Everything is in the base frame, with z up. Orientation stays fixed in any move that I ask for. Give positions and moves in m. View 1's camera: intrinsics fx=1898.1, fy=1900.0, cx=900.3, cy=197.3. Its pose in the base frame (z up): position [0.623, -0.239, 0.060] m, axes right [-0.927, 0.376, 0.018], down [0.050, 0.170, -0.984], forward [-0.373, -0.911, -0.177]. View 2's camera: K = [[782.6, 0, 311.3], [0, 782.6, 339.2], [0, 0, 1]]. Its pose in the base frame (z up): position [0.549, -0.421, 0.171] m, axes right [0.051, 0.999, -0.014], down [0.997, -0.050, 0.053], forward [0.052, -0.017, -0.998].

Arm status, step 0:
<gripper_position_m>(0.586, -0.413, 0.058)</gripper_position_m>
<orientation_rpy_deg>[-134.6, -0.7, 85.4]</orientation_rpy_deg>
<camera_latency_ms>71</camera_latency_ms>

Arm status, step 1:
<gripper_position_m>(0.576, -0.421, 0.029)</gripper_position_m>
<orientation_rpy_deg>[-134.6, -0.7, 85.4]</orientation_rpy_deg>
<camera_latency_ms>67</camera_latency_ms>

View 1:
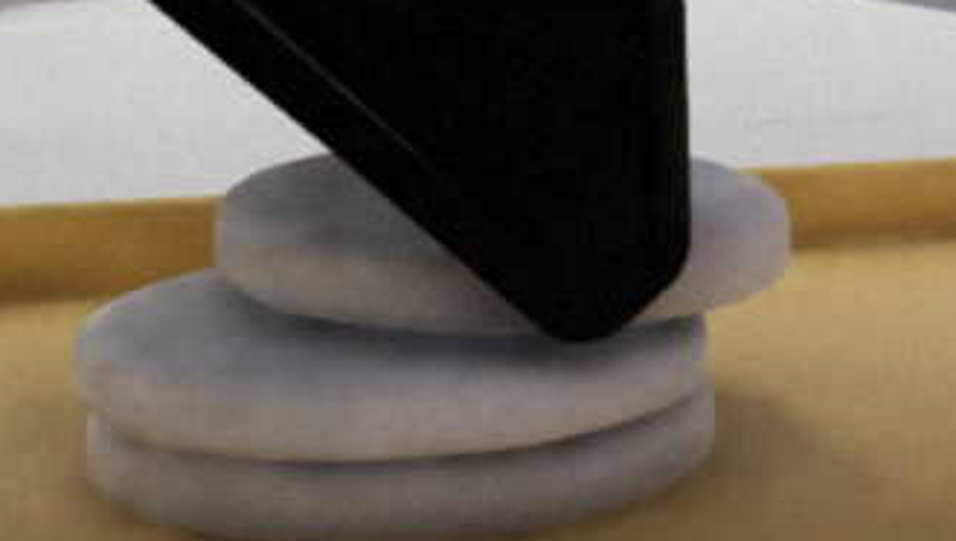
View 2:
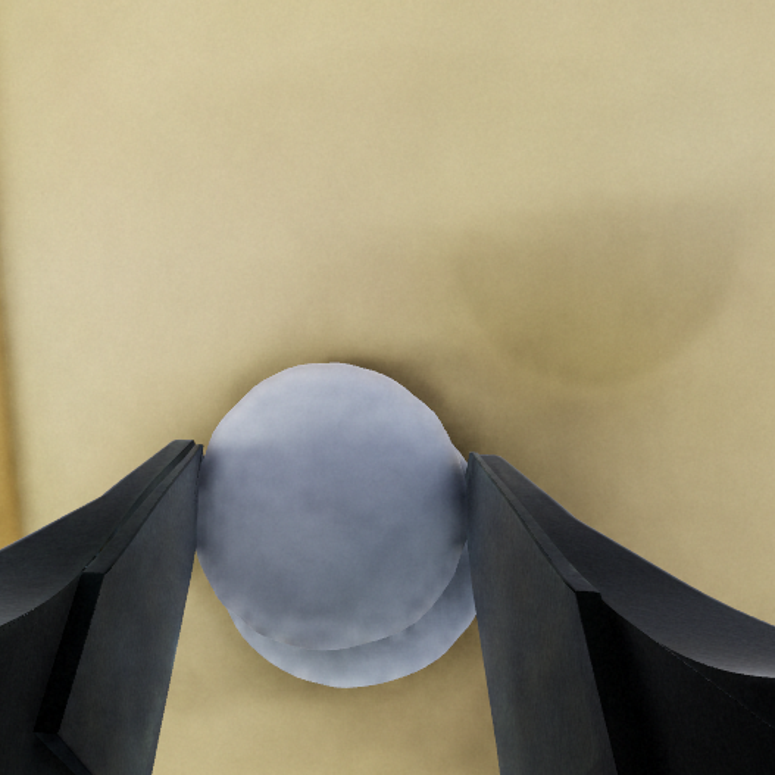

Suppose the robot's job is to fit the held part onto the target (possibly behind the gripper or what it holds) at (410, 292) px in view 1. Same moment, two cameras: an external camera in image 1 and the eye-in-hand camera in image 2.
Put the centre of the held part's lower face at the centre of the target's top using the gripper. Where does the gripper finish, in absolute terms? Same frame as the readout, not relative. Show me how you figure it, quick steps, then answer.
Now at (0.576, -0.421, 0.029)
Move by (0.010, 0.005, -0.001)
x: 0.576 + 0.010 = 0.586
y: -0.421 + 0.005 = -0.416
z: 0.029 - 0.001 = 0.028
=> (0.586, -0.416, 0.028)
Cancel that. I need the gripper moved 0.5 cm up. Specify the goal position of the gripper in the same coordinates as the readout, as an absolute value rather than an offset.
(0.576, -0.421, 0.034)
